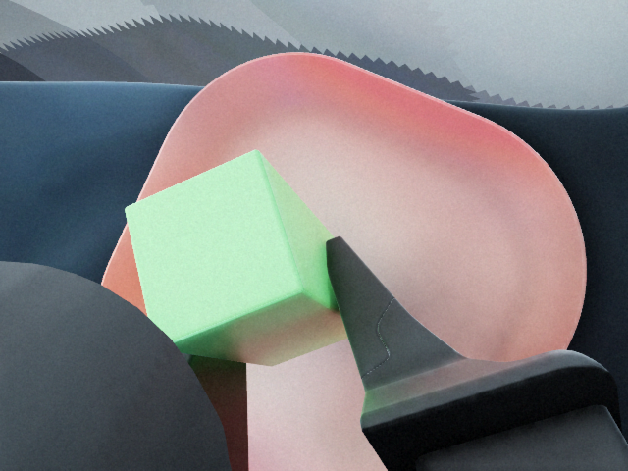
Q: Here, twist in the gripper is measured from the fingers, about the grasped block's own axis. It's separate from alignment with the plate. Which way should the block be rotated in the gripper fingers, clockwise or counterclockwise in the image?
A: Clockwise
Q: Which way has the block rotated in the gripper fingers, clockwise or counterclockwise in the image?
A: Counterclockwise
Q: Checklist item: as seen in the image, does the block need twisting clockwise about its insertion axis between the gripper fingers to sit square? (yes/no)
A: Yes
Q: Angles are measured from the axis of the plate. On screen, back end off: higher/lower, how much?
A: Higher, 12°
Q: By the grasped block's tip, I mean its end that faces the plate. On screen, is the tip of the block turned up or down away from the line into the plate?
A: down
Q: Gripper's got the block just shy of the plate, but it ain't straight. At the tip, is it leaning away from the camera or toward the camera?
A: Away
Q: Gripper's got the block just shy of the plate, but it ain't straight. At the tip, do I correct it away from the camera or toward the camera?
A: Toward
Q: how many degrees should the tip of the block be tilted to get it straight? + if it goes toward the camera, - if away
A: +4°
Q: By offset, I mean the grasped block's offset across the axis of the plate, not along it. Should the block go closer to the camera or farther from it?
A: Farther
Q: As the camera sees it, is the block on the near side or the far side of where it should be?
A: the near side
